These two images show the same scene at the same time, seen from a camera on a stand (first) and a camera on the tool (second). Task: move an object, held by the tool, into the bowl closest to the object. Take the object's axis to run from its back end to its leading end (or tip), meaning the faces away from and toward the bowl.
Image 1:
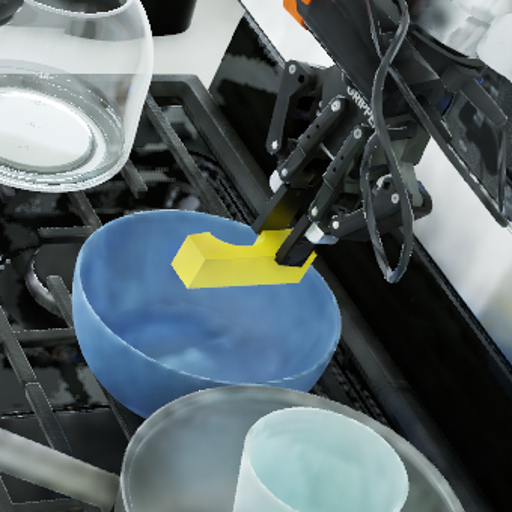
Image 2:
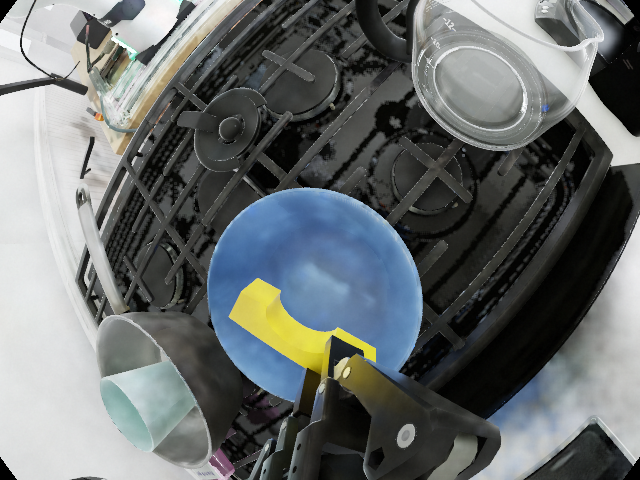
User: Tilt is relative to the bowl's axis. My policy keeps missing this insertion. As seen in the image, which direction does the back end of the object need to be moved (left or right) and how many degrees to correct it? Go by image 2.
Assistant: Left, 4 degrees
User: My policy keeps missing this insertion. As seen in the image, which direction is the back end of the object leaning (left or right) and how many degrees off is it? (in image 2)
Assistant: Right, 4 degrees
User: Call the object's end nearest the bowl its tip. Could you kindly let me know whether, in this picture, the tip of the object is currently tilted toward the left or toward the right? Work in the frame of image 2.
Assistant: The tip is tilted toward the left.
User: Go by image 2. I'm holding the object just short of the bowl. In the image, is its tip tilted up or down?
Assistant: Up
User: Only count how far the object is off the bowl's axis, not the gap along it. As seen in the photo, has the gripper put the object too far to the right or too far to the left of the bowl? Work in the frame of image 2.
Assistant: It has put it too far to the right.
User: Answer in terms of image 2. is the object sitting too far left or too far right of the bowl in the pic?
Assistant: too far right
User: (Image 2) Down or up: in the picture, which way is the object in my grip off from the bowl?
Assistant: down
